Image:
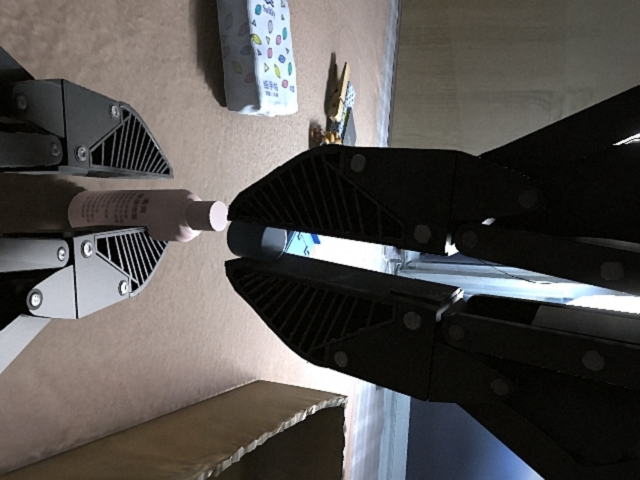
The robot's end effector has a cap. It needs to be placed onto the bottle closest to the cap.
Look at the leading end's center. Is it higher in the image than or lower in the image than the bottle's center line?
lower
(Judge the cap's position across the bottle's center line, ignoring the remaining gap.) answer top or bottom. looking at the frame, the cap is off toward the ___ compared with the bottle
bottom
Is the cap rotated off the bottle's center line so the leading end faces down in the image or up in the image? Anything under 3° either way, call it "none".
up
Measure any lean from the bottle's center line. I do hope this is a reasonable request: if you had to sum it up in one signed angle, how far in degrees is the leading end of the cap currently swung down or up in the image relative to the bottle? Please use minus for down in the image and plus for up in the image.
+6°
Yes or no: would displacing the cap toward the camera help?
No
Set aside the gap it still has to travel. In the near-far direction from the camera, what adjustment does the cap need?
Move it farther from the camera.
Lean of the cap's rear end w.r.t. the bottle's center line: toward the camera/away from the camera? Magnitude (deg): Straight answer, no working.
toward, 8°
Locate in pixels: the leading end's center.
(240,234)
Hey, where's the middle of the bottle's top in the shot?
(219,216)
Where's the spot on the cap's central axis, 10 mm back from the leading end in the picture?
(262,238)
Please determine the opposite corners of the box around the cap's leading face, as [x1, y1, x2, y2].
[225, 213, 255, 256]
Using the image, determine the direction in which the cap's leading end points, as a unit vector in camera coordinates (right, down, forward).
[-0.84, -0.14, 0.53]
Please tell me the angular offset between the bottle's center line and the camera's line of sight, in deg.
52°
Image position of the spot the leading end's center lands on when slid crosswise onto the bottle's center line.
(251,216)
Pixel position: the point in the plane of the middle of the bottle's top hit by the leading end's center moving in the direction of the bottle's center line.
(208,233)
